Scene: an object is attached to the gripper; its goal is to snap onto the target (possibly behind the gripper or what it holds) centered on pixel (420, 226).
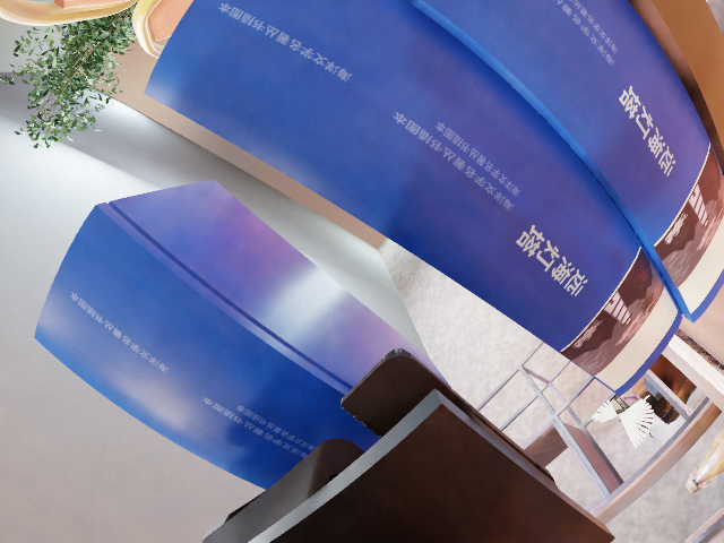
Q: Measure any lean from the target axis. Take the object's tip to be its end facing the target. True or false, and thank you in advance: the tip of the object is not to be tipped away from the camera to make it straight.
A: True

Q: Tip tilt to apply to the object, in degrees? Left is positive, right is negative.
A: +6°

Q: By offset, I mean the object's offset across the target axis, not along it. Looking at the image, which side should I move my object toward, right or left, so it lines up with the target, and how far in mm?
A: Left, 1.8 mm
